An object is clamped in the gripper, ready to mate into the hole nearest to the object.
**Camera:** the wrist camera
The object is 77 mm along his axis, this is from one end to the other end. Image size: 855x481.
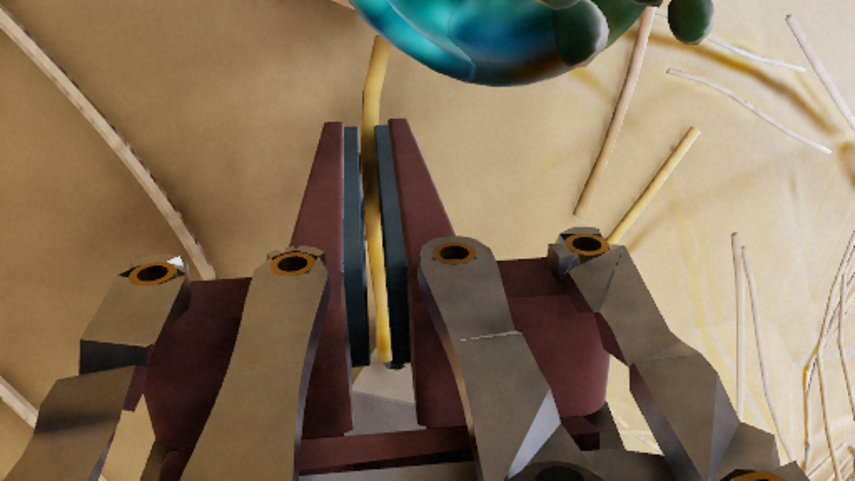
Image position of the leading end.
(384, 359)
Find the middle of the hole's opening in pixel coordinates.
(394, 364)
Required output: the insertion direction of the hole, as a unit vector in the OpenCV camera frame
[-0.11, 0.95, 0.30]
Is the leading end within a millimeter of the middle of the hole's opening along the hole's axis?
Yes
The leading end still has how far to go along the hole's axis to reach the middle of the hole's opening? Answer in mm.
0.4 mm
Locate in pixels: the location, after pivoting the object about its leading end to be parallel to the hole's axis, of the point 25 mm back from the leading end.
(394, 265)
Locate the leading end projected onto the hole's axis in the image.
(394, 363)
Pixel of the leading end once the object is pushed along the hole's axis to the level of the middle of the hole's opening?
(384, 361)
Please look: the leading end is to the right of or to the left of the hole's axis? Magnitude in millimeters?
2.5 mm left
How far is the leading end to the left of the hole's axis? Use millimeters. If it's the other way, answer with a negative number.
2.5
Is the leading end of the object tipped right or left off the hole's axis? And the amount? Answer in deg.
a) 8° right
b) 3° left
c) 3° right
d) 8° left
a
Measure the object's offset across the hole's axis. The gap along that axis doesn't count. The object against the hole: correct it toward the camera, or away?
toward the camera
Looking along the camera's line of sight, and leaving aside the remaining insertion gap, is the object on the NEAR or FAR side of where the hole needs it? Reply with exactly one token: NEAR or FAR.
FAR
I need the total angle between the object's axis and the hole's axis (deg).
8
